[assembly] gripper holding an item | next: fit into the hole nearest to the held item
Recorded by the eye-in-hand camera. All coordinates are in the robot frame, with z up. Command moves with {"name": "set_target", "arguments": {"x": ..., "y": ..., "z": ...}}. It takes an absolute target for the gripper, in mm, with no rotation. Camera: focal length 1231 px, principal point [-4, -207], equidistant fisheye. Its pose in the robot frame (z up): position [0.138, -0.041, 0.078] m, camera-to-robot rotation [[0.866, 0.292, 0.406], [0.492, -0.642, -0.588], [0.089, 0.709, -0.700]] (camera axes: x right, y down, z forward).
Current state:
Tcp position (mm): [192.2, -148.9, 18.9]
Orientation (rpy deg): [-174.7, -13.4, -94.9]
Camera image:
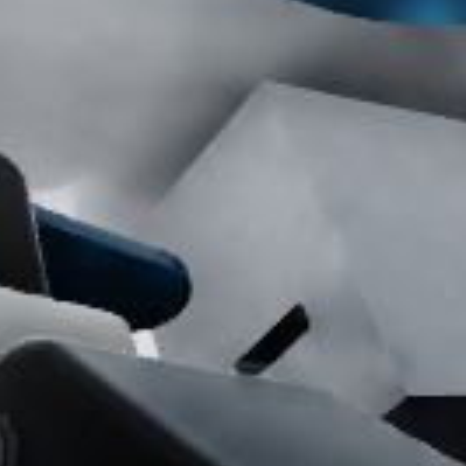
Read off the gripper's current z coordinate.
18.9 mm
